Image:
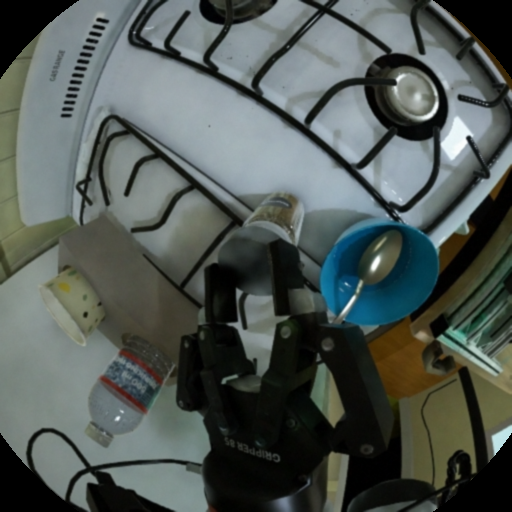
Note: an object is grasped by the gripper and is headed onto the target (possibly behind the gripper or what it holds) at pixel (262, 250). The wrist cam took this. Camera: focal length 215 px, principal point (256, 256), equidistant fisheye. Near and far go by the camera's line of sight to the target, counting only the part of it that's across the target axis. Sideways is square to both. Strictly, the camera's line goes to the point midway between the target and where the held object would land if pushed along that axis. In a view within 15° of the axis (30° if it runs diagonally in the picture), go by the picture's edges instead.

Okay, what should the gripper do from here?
Tilt the object's rear end 9.5° towards the camera, pivoting on its leading end. Then push it straight on.
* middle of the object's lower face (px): (258, 256)
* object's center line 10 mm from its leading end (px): (253, 266)
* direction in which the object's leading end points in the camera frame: [0.32, -0.60, 0.73]
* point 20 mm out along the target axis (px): (254, 265)
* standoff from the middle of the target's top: 0.0091 m
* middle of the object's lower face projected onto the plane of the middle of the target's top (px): (262, 249)
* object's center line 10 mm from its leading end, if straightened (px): (254, 264)
